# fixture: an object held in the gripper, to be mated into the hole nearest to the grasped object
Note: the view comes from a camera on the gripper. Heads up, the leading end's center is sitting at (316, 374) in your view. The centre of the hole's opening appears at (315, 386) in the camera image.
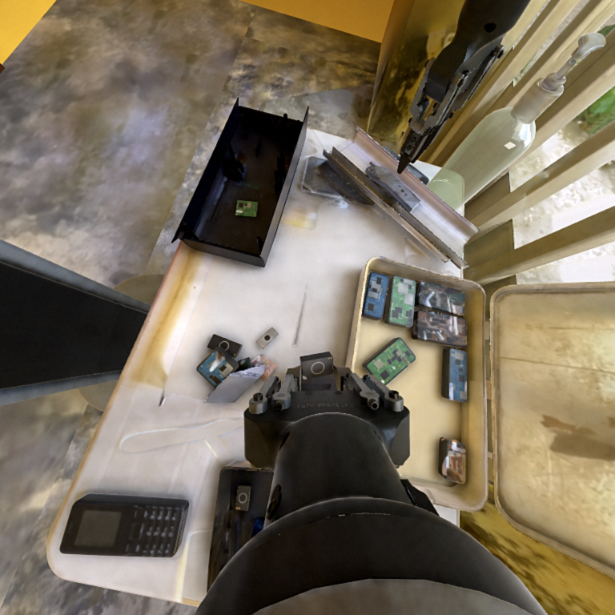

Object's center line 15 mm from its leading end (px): (316, 363)
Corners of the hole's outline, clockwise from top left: (300, 383), (330, 383), (332, 389), (300, 389)
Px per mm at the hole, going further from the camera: 0.5
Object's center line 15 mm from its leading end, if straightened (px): (317, 362)
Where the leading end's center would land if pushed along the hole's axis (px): (316, 386)

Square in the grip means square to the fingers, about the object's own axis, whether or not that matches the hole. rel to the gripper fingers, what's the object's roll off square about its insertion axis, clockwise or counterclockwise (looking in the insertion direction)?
counterclockwise

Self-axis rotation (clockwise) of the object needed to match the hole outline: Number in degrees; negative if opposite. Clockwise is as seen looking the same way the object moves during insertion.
10

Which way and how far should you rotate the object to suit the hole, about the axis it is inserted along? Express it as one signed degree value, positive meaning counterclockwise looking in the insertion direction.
-10°

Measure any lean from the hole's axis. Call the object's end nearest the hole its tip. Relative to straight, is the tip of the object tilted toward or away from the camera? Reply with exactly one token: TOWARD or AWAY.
AWAY

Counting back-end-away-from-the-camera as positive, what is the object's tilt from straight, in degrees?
-8 degrees

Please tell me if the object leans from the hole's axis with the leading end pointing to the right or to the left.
Right
